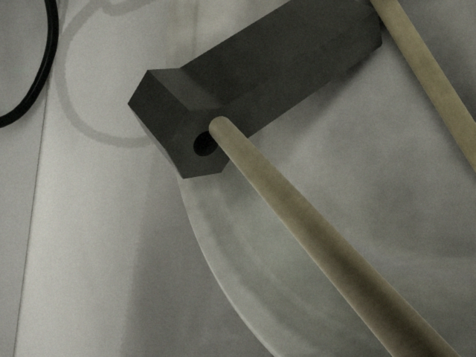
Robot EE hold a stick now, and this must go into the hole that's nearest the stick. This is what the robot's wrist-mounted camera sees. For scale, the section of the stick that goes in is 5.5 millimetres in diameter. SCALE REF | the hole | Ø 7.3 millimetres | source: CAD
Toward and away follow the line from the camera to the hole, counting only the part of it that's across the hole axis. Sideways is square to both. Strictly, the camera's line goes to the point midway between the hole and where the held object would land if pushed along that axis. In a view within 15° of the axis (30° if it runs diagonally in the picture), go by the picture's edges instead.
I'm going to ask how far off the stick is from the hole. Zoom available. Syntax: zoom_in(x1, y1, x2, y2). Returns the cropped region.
zoom_in(140, 30, 320, 210)
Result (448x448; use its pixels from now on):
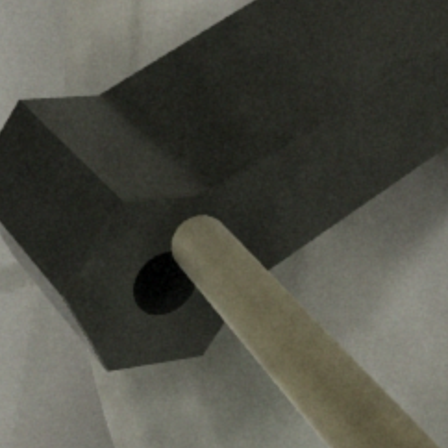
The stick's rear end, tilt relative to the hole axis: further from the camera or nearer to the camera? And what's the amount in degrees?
12° nearer
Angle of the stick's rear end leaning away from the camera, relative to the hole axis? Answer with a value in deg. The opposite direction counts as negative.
-12
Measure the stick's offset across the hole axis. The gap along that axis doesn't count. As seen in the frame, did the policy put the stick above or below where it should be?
Above
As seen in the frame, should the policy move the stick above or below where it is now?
Below
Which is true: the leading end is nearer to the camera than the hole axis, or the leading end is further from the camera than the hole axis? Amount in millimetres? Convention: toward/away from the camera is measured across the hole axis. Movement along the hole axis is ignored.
8.7 mm nearer
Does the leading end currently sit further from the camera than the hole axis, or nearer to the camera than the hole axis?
nearer
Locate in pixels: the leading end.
(198, 241)
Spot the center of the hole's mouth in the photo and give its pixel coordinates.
(165, 283)
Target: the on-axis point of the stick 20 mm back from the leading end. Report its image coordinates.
(273, 326)
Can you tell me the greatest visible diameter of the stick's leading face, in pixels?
59
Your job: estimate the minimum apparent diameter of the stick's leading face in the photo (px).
53
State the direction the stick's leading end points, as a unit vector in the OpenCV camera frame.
[-0.33, -0.42, 0.84]
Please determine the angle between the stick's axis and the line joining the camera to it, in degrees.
27
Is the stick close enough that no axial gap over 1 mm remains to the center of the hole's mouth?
no
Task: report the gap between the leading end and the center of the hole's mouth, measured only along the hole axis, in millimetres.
9.9
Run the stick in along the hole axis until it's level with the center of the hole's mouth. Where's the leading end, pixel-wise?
(152, 198)
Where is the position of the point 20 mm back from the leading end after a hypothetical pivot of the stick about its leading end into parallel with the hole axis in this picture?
(309, 346)
